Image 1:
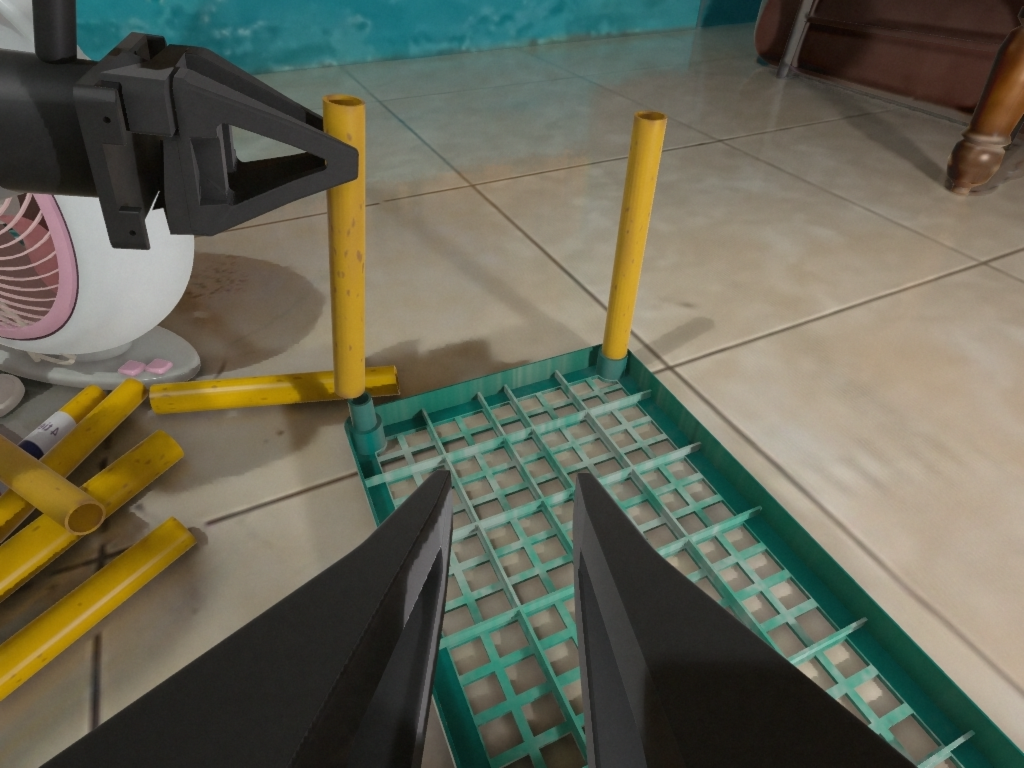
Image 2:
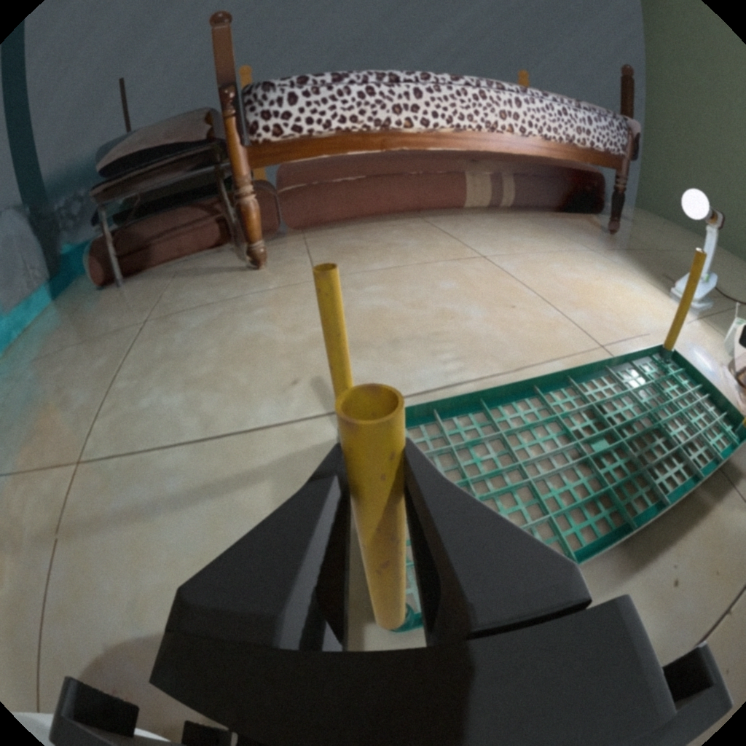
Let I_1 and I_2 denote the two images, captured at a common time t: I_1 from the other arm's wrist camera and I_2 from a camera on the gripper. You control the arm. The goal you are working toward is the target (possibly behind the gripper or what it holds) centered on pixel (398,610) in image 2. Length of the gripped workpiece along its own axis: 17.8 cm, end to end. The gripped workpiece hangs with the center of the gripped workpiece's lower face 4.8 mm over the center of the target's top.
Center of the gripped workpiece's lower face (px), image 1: (349, 388)
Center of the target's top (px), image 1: (359, 398)
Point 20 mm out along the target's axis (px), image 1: (354, 375)
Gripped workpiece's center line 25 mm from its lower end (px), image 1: (349, 358)
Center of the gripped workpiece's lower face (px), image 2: (390, 616)
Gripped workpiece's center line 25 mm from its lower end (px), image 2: (389, 604)
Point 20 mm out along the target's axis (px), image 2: (398, 604)
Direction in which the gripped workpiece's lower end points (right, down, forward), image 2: [0.07, 0.86, 0.51]
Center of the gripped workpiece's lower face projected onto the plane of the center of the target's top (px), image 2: (390, 617)
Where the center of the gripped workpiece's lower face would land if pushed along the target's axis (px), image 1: (350, 394)
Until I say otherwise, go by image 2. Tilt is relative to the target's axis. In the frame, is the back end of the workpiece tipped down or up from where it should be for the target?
up
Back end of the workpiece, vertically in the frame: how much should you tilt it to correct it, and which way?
8°, down
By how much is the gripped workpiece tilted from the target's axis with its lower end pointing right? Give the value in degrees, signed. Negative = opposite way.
0
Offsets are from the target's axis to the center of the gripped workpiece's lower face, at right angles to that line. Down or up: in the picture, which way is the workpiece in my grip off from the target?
down
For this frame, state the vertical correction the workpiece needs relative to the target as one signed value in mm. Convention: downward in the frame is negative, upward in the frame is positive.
+6 mm
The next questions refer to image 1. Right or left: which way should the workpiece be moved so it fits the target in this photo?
right
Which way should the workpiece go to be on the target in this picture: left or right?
right
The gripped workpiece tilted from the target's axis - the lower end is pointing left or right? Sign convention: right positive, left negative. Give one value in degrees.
-8
